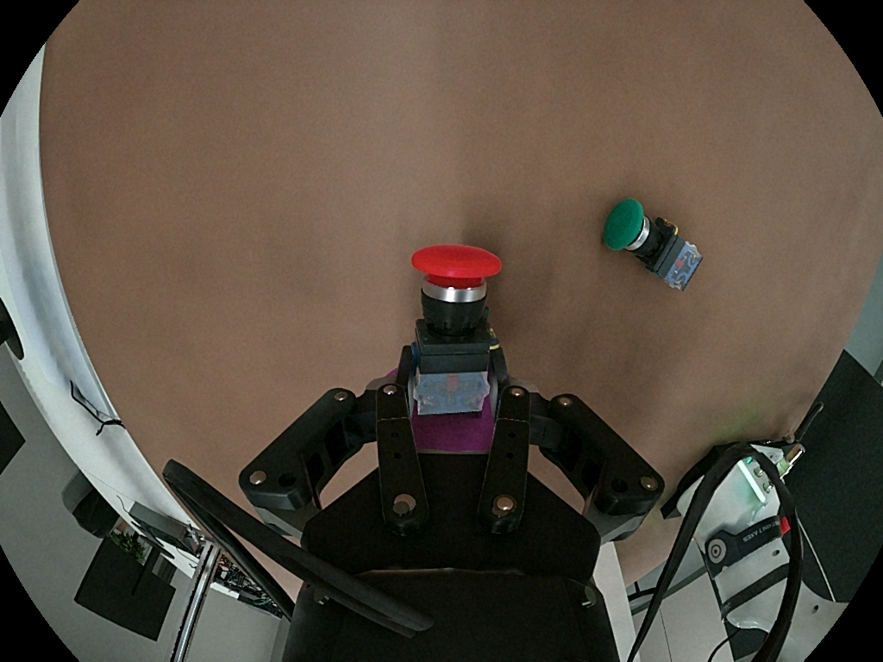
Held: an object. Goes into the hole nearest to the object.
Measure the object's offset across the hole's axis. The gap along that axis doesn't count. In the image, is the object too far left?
Yes
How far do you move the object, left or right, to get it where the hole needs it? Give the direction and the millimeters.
4 mm right
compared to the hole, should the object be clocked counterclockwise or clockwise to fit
clockwise
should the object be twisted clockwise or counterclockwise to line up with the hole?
clockwise
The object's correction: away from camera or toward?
Away from the camera.
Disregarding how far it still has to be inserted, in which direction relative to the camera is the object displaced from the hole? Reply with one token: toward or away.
toward
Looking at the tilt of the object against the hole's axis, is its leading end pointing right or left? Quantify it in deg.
right, 1°
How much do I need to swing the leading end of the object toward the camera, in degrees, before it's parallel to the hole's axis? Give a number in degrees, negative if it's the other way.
-4
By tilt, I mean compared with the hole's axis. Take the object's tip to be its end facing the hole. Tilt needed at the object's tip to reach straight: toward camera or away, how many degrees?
Away, 4°
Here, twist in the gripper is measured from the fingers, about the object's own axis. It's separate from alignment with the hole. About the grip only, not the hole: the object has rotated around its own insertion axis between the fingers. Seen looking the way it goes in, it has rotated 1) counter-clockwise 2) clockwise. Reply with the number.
1
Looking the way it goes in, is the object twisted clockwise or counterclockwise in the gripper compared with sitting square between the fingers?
It's twisted counterclockwise in the gripper.
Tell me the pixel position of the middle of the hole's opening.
[451, 400]
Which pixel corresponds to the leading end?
[445, 399]
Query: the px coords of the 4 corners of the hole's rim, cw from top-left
[424, 383], [479, 387], [482, 418], [420, 414]
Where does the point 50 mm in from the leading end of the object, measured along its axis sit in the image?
[452, 313]
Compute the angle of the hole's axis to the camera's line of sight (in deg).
48°
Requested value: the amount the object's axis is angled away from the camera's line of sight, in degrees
52°
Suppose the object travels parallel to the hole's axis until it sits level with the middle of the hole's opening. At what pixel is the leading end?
[441, 436]
